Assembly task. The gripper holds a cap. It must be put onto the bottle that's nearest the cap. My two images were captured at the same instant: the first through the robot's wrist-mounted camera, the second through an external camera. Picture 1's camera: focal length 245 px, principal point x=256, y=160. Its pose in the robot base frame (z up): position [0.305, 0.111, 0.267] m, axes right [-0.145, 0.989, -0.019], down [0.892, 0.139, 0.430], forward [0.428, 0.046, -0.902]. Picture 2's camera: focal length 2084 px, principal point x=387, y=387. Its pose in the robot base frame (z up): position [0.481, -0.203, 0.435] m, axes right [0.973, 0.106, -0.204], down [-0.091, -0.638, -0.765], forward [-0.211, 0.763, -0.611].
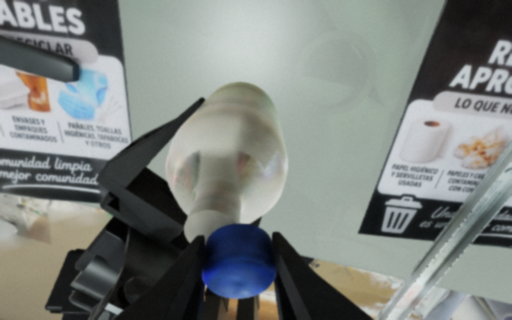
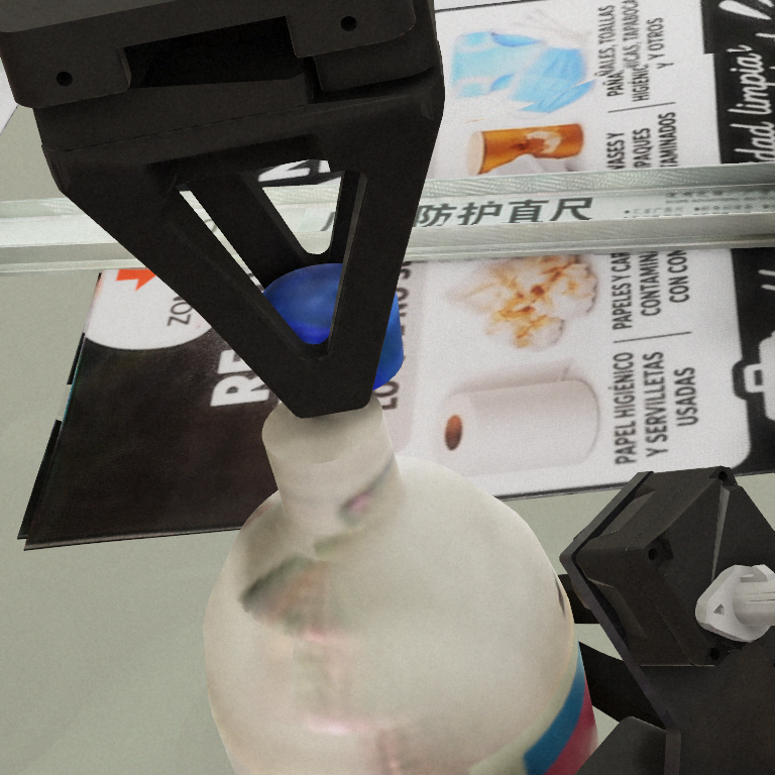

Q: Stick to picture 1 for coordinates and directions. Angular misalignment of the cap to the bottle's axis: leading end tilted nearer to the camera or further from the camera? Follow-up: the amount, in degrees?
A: 5° nearer
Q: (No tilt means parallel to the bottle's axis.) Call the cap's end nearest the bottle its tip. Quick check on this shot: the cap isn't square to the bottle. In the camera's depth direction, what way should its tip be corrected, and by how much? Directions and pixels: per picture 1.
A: Away from the camera, 5°
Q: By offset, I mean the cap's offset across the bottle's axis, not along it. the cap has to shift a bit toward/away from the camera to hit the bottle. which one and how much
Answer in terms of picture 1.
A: toward, 1.0 mm
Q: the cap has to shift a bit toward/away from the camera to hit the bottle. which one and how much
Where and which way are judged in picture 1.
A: toward, 1.0 mm
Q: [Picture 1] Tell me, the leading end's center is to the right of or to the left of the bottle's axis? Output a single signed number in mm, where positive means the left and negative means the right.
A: -12.9
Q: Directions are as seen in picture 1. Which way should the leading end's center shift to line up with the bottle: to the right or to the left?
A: Left
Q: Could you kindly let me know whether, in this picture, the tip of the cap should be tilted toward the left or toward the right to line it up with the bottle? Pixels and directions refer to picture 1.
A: The tip should be tilted toward the right.
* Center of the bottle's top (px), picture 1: x=211, y=232
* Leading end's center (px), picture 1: x=239, y=246
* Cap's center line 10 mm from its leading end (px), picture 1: x=239, y=267
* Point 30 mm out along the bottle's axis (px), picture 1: x=194, y=296
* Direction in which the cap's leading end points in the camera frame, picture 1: [-0.07, -0.53, 0.85]
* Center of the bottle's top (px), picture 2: x=322, y=422
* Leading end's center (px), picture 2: x=332, y=361
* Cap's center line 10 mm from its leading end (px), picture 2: x=327, y=318
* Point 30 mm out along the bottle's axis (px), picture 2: x=286, y=301
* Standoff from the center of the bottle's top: 4.8 mm
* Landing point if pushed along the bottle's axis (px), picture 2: x=338, y=380
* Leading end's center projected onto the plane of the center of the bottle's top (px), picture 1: x=240, y=238
